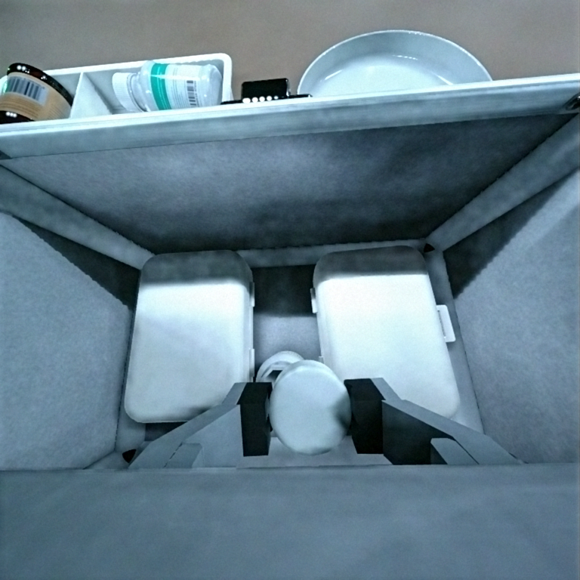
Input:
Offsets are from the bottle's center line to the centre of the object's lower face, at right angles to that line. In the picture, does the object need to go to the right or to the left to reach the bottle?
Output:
It needs to go to the left.
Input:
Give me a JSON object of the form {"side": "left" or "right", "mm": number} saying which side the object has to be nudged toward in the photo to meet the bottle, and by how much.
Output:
{"side": "left", "mm": 13}
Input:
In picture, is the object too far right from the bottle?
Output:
Yes
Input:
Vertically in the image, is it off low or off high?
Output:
High
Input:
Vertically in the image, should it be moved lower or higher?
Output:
Lower
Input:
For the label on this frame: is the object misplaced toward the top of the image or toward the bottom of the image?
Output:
Top
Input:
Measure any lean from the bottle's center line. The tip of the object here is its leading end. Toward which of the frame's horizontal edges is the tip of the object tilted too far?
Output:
Toward the top edge
